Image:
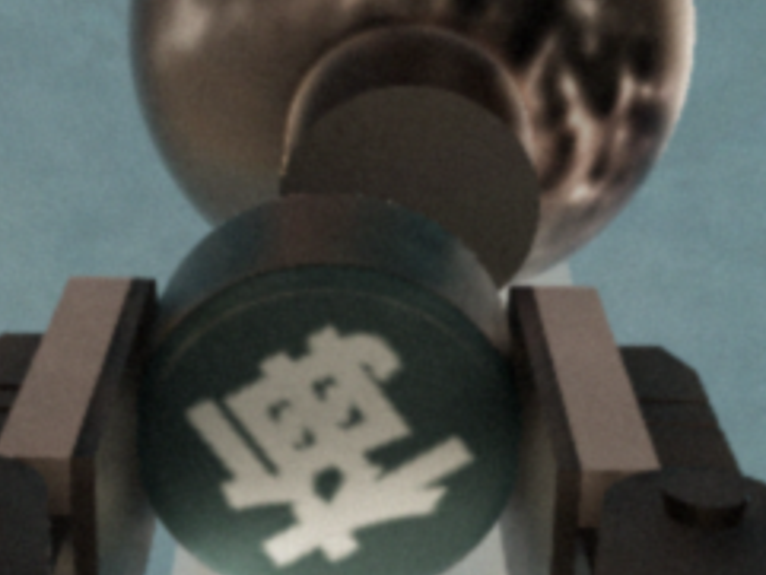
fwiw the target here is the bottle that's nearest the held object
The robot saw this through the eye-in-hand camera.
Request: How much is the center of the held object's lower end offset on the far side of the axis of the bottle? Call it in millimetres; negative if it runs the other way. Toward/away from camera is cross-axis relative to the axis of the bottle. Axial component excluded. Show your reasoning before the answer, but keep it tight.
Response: Leading end at (330, 356), bottle at (409, 209)
Gap along the axis ≈ 22.6 mm
Pushed straight on, it lands at (338, 243)
Its miss has a component of 36.3 px farther from the camera
Scale that way ≈ 9.9 px/mm
Offset = 36.3 / 9.9 = 3.7 mm
Answer: 3.7
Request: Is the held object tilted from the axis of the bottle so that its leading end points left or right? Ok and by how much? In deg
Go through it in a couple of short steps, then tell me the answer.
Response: Leading end at (330, 356)
10 mm back along its center line: (328, 417)
If it were straight, that would be at (326, 417)
The difference has a component of 1.9 px right
At about 12.88 px/mm, that's 1.9 / 12.88 = 0.1 mm
Its rear end leans asin(0.1 / 10) = 1° that way, so its leading end points left
Answer: 1 degree left
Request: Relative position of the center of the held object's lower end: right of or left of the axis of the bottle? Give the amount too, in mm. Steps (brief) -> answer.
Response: Leading end at (330, 356), bottle at (409, 209)
Gap along the axis ≈ 22.6 mm
Pushed straight on, it lands at (338, 243)
Its miss has a component of 69.5 px left
Scale that way ≈ 10.84 px/mm
Offset = 69.5 / 10.84 = 6.4 mm
Answer: 6.4 mm left
